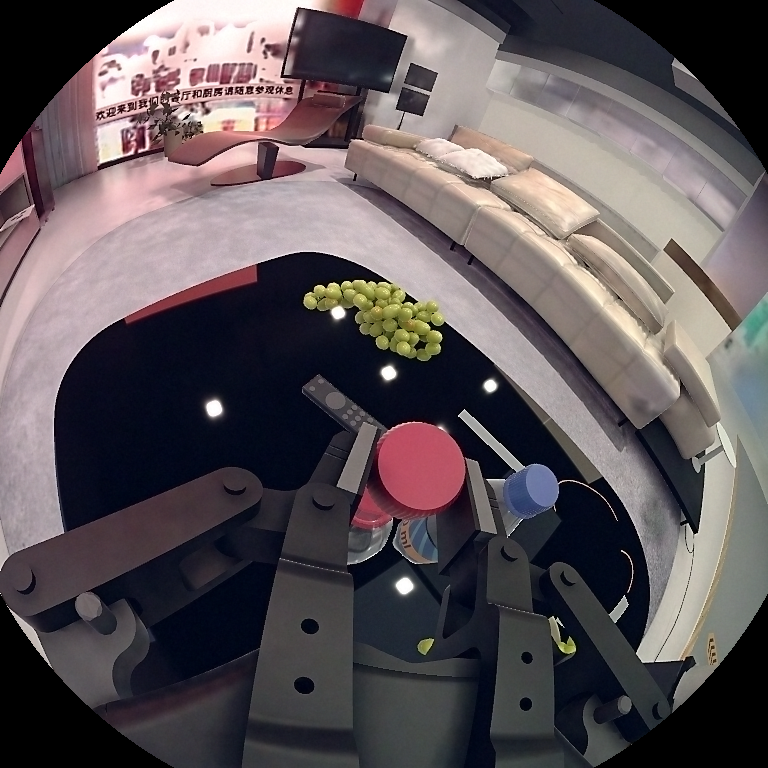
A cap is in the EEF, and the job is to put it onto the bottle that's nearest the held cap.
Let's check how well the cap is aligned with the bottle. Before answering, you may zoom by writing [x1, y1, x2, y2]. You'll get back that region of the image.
[340, 410, 490, 560]
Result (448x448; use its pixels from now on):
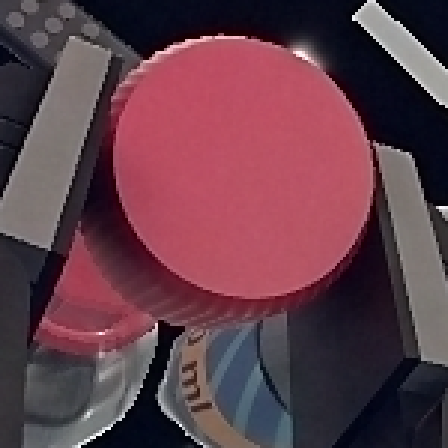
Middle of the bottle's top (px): [107, 236]
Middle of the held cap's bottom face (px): [206, 199]
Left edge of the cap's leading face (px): [74, 191]
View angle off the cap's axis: 20 degrees
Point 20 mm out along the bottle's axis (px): [141, 196]
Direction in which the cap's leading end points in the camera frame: [-0.19, 0.50, 0.84]
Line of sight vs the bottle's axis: 21 degrees
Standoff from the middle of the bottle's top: 36.7 mm
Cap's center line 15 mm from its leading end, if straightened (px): [254, 153]
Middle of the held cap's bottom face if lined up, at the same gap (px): [179, 152]
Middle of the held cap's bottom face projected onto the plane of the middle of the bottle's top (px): [127, 273]

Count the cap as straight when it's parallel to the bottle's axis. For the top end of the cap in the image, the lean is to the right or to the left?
left

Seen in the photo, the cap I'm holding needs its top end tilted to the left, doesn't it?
No

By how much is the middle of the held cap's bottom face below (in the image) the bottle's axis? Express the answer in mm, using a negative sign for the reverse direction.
5.6

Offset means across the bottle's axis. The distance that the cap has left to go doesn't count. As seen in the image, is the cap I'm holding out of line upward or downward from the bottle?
downward

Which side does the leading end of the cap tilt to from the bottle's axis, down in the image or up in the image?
Up

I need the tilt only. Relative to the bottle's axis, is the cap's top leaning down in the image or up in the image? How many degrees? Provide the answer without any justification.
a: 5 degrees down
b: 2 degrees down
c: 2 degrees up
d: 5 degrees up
a
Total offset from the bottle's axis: 6.4 mm
